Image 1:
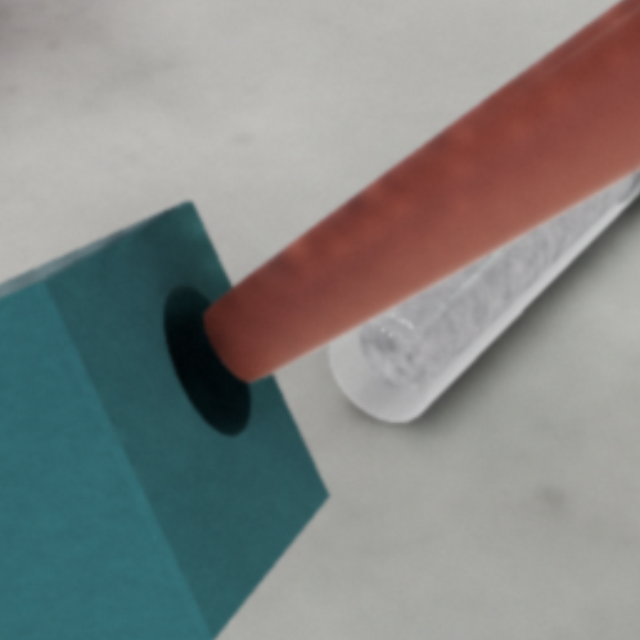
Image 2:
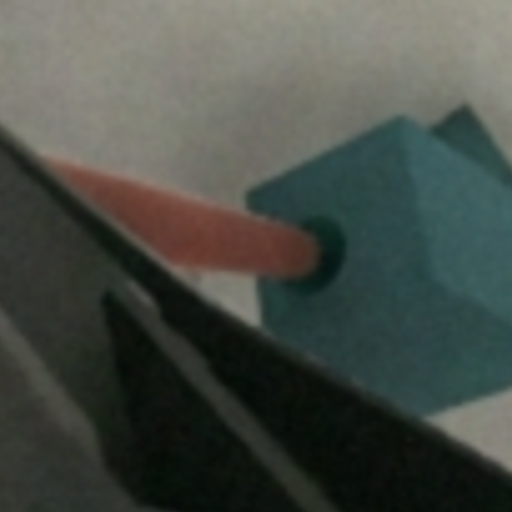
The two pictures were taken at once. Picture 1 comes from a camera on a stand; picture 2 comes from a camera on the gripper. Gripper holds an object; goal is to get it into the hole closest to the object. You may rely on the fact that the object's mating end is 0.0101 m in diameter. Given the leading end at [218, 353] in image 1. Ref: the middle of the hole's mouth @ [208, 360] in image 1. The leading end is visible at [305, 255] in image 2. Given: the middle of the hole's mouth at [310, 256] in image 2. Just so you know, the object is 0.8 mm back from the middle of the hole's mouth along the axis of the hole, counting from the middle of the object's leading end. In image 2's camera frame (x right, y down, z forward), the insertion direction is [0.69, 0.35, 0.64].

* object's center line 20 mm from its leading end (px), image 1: [450, 203]
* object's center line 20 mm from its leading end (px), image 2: [203, 235]
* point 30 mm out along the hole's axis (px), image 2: [165, 179]
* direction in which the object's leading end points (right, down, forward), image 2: [0.74, 0.17, 0.65]
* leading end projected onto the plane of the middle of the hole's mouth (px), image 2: [309, 257]
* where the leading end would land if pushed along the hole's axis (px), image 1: [208, 357]
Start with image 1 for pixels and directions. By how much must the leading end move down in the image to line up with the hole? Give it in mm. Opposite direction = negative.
0.2
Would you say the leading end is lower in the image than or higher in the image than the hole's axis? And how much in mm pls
0.2 mm higher
